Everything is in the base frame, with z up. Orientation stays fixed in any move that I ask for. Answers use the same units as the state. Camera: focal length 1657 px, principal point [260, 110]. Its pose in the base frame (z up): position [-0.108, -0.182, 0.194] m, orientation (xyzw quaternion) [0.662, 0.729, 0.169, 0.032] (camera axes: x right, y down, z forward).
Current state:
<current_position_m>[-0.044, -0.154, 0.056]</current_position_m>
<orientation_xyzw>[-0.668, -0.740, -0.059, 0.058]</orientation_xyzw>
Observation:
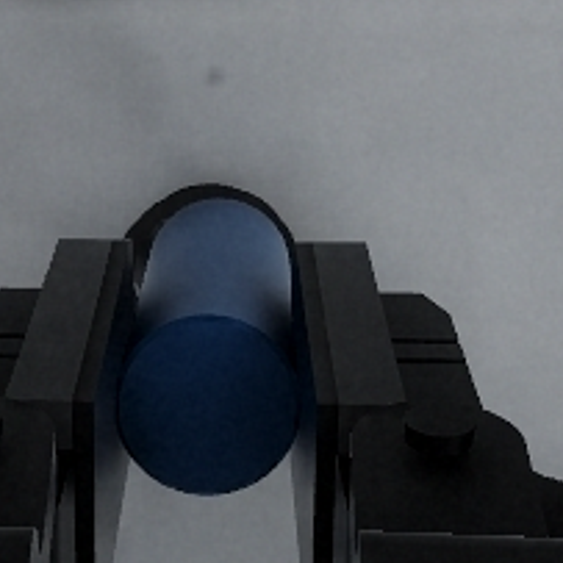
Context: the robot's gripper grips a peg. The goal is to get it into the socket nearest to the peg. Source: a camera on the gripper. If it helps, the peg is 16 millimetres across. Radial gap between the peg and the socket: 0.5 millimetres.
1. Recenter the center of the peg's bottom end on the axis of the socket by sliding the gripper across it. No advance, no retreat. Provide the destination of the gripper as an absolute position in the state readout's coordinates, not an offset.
[-0.041, -0.154, 0.056]
